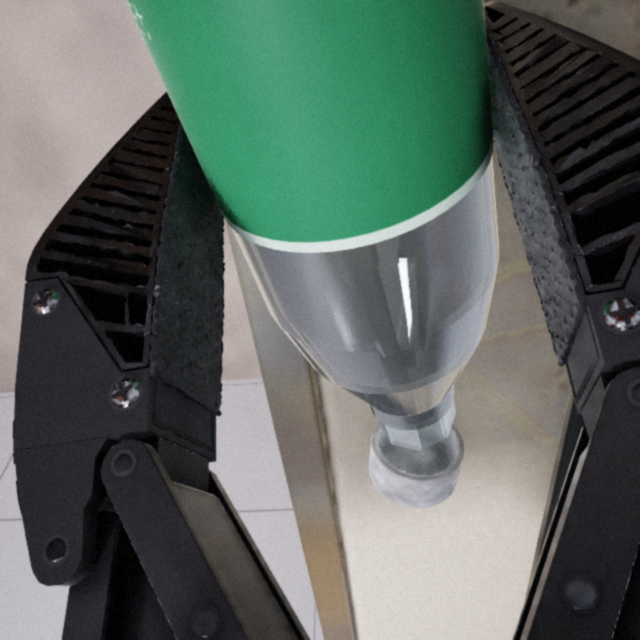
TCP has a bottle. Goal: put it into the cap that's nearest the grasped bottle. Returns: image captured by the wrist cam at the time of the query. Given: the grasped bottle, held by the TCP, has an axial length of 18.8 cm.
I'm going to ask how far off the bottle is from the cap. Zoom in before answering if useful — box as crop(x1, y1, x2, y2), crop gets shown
crop(270, 190, 590, 510)
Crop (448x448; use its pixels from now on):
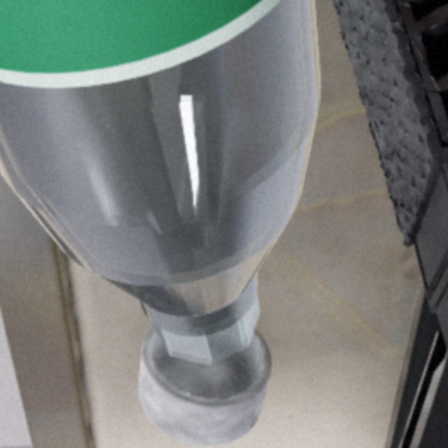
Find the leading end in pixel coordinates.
(205, 318)
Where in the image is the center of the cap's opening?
(207, 352)
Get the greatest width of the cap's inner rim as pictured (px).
115 px
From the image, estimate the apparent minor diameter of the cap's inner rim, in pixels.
87 px
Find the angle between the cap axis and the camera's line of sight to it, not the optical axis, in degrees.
40°
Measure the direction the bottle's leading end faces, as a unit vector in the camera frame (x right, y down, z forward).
[0.25, 0.68, 0.69]
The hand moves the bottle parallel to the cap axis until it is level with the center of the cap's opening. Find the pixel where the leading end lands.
(202, 339)
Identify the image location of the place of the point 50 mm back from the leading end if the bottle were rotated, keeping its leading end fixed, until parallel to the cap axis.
(234, 138)
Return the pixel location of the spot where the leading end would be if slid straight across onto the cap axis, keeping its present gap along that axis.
(210, 331)
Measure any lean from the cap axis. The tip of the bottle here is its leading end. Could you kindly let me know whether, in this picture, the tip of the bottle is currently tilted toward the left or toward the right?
The tip is tilted toward the right.
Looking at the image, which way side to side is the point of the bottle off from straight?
Right
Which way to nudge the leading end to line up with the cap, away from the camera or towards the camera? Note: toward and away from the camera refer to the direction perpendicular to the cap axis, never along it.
Towards
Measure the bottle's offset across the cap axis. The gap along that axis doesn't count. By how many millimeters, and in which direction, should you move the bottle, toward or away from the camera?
3 mm toward the camera
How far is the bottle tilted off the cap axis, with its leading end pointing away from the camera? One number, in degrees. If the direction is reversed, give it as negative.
9
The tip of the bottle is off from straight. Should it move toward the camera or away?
toward
